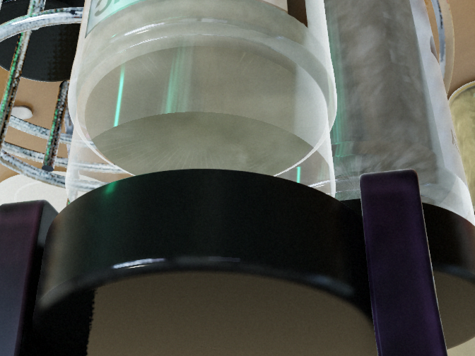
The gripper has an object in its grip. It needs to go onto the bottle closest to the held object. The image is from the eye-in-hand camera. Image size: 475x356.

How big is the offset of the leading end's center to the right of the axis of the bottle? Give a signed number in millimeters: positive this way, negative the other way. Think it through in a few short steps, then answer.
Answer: Leading end at (209, 257), bottle at (200, 126)
Gap along the axis ≈ 24.0 mm
Pushed straight on, it lands at (212, 119)
Its miss has a component of 11.7 px to the right
Scale that way ≈ 6.28 px/mm
Offset = 11.7 / 6.28 = 1.9 mm
Answer: +1.9
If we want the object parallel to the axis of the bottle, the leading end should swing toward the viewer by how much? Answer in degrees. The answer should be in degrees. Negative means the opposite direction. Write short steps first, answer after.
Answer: If it were straight, the object would be seen about 63° from end-on
It's seen about 63° from end-on
Its rear end leans 63 - 63 = 0°
Answer: 0
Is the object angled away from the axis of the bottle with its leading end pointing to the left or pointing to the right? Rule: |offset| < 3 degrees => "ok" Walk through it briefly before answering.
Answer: Leading end at (209, 257)
10 mm back along its center line: (208, 329)
If it were straight, that would be at (208, 328)
The difference has a component of 0.0 px to the right
At about 7.75 px/mm, that's 0.0 / 7.75 = 0.0 mm
Its rear end leans asin(0.0 / 10) = 0° that way
Answer: ok
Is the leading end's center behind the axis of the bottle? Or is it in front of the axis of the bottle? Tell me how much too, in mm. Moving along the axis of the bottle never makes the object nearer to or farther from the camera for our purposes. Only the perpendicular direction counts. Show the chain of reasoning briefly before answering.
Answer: Leading end at (209, 257), bottle at (200, 126)
Gap along the axis ≈ 24.0 mm
Pushed straight on, it lands at (212, 119)
Its miss has a component of 7.8 px toward the viewer
Scale that way ≈ 3.79 px/mm
Offset = 7.8 / 3.79 = 2.1 mm
Answer: in front, 2.1 mm
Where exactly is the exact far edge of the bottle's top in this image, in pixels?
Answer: (199, 190)
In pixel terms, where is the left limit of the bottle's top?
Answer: (83, 123)
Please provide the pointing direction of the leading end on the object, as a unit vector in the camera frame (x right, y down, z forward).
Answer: [0.04, -0.75, 0.66]
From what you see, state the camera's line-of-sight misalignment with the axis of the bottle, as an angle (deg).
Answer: 53 degrees
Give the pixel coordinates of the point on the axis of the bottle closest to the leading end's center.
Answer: (196, 264)
